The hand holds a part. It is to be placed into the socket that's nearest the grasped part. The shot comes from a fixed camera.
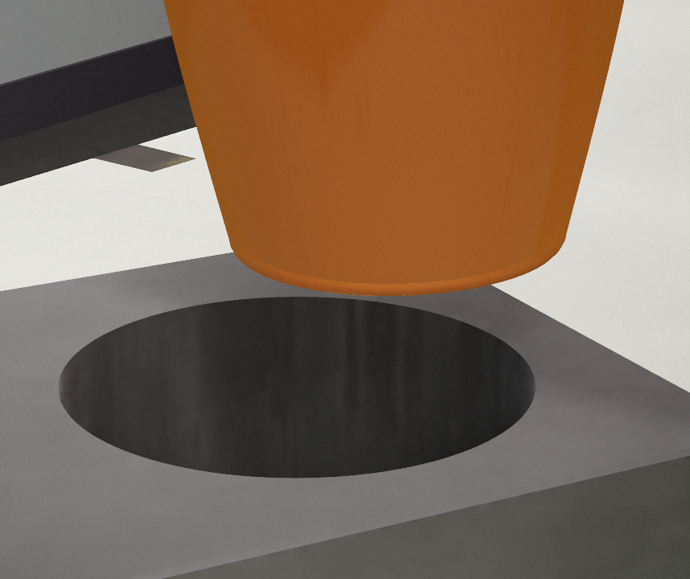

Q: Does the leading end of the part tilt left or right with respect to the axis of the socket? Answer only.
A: Right

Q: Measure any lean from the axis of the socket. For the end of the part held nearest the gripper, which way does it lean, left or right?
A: left

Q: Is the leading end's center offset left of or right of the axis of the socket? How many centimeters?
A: Right, 1.5 cm

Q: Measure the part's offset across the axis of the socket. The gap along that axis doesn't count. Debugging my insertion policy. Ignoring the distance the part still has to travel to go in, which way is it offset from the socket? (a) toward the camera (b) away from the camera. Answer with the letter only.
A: b

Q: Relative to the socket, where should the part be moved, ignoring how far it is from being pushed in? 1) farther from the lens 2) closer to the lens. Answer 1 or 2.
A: 2

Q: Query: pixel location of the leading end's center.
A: [396, 244]

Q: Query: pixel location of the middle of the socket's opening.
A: [295, 377]

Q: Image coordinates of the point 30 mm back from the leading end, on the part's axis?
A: [393, 55]

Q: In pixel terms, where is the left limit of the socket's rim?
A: [60, 374]

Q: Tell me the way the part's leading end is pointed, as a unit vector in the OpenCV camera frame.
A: [0.05, 0.94, 0.33]

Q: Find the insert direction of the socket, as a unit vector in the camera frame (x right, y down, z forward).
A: [0.02, 0.94, 0.34]

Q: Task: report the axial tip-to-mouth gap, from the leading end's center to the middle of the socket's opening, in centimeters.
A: 1.2 cm

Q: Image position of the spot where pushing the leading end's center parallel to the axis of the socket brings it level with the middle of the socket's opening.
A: [395, 317]
